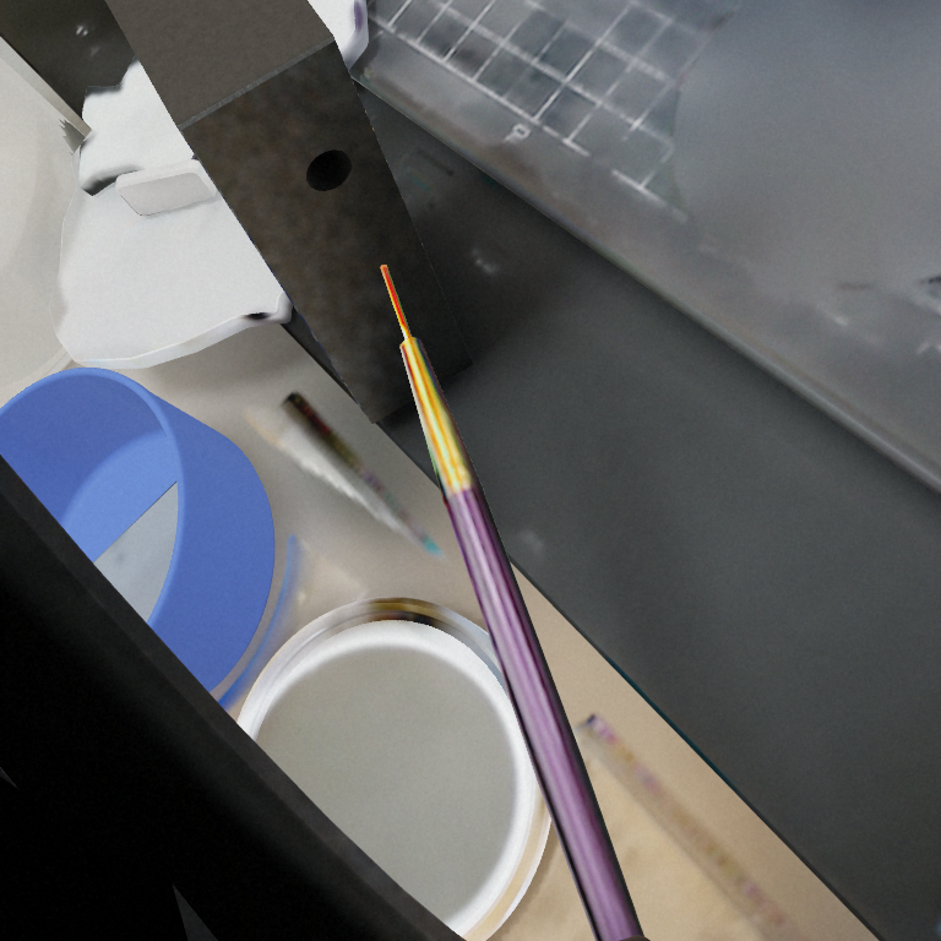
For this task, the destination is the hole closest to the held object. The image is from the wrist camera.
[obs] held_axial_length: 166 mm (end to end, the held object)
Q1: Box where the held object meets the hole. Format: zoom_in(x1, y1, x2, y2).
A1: zoom_in(190, 100, 620, 530)
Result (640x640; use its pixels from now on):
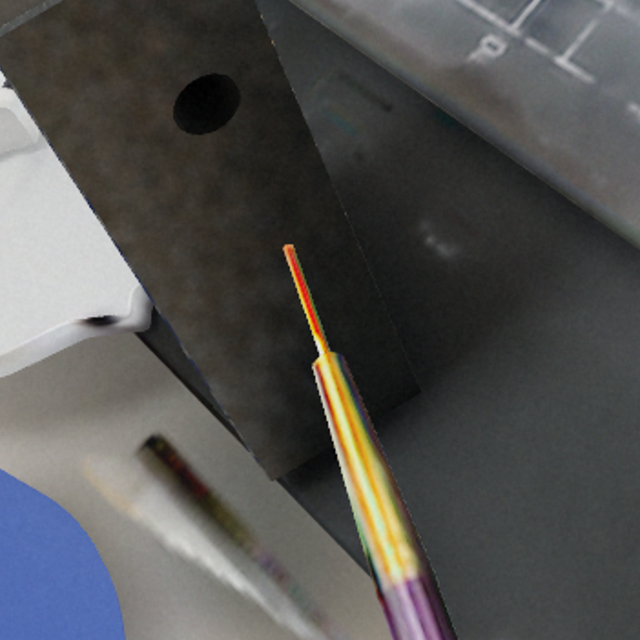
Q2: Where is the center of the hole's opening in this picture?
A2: x=206, y=104
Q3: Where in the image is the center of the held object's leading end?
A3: x=288, y=247
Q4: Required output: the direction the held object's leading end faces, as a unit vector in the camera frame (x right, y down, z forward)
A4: [-0.32, -0.89, 0.34]
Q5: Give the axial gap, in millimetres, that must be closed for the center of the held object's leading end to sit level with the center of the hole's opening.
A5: 13.8 mm
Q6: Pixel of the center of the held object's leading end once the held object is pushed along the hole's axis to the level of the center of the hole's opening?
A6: x=230, y=159
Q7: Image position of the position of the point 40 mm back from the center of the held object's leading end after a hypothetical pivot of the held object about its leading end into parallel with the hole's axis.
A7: x=486, y=550
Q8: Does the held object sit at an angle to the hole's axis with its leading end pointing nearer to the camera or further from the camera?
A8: Nearer
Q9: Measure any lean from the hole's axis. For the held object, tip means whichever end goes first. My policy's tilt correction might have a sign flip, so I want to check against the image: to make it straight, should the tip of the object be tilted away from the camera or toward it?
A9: The tip should be tilted away from the camera.
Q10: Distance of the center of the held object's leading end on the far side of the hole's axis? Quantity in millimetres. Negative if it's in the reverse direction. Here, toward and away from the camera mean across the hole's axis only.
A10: 7.9
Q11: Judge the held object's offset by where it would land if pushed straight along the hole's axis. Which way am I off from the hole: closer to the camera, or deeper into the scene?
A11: Deeper into the scene.
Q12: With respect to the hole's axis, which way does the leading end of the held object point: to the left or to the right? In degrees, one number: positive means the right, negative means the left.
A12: 12.1
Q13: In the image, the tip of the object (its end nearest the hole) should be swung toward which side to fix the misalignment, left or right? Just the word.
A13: left
